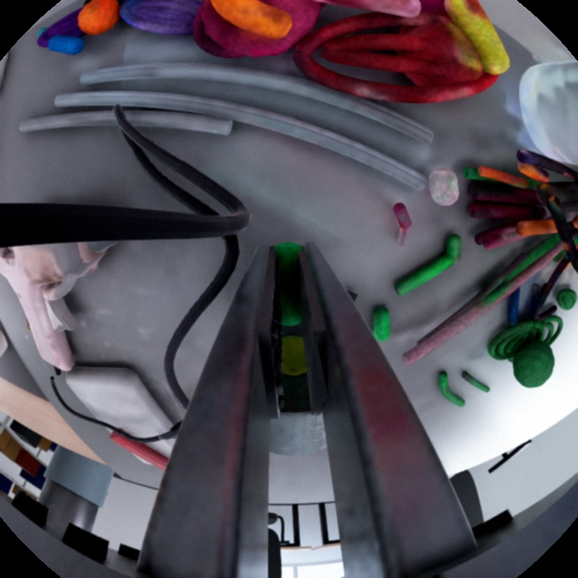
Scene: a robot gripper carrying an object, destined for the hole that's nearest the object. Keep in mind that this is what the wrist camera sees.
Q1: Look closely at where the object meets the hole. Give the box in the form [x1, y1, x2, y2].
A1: [170, 210, 380, 420]
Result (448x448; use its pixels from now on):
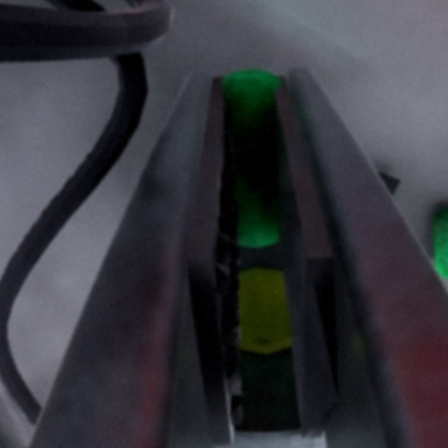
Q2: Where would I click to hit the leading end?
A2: [256, 238]
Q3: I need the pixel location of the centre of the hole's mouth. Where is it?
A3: [261, 307]
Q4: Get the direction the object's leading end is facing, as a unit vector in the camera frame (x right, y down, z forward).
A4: [0.04, 0.91, 0.41]
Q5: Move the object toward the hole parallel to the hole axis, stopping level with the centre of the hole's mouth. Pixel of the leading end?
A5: [257, 268]
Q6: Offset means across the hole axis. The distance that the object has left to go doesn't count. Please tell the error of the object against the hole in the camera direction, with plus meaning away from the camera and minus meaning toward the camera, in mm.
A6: +10 mm
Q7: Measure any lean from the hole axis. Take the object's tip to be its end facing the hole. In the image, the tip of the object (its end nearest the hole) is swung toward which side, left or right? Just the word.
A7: right
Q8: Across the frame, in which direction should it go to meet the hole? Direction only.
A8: right
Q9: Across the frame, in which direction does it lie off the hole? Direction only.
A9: left
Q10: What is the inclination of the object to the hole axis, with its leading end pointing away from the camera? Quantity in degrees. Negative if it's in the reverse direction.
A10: -4.4
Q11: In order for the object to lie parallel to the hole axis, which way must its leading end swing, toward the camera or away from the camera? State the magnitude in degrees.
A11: away, 4.4 deg
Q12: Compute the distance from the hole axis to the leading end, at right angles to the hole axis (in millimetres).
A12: 10 mm
